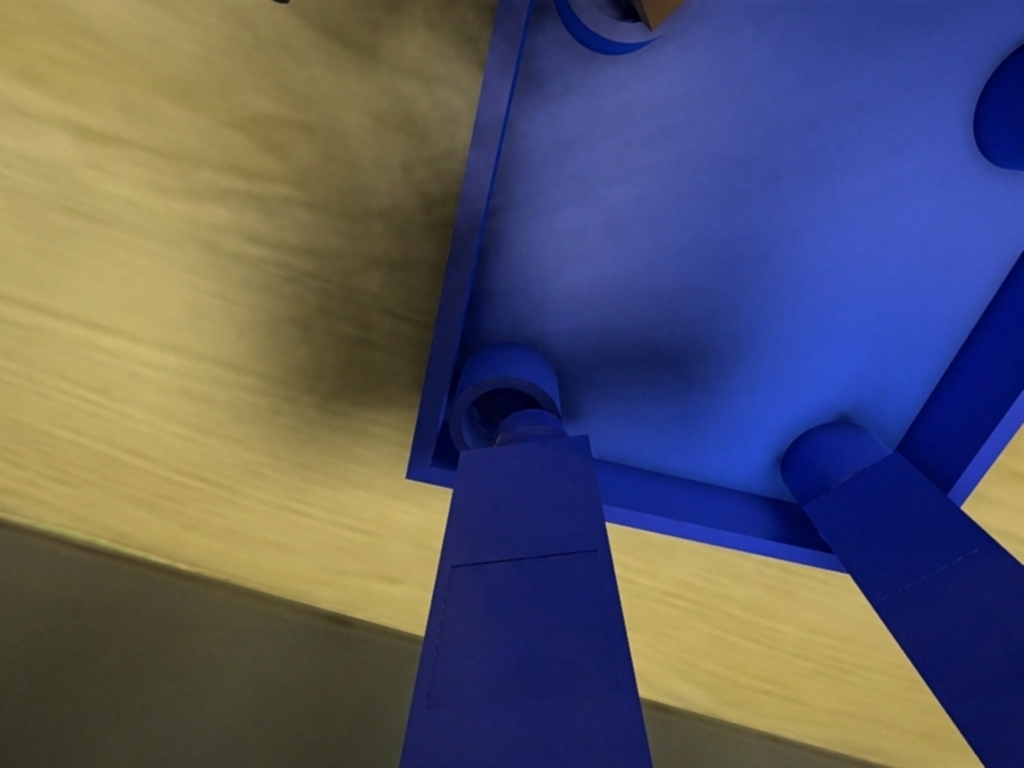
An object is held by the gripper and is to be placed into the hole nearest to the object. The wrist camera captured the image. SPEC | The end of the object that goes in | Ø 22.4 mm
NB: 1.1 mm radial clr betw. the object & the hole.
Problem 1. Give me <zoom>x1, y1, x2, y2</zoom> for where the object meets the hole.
<zoom>290, 360, 670, 740</zoom>
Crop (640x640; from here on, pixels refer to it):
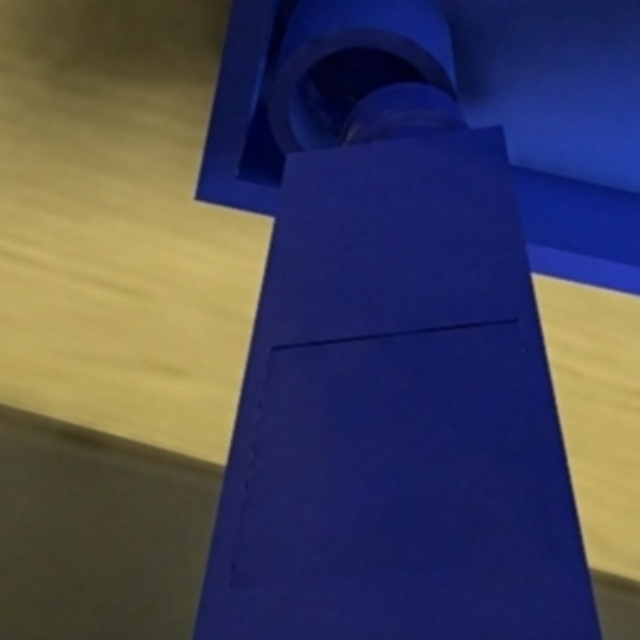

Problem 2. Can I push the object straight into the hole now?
Not yet. Shift the object 7.5 mm to the left and 2.6 mm toward the viewer. Then slide it straight in.
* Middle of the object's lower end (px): (407,133)
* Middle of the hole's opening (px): (362,113)
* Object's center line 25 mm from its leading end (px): (409,226)
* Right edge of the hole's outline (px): (437,116)
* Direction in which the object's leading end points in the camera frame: [0.02, -0.44, 0.90]
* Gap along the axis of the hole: 1.5 mm
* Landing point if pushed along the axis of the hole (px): (407,128)
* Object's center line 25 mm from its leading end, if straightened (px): (408,225)
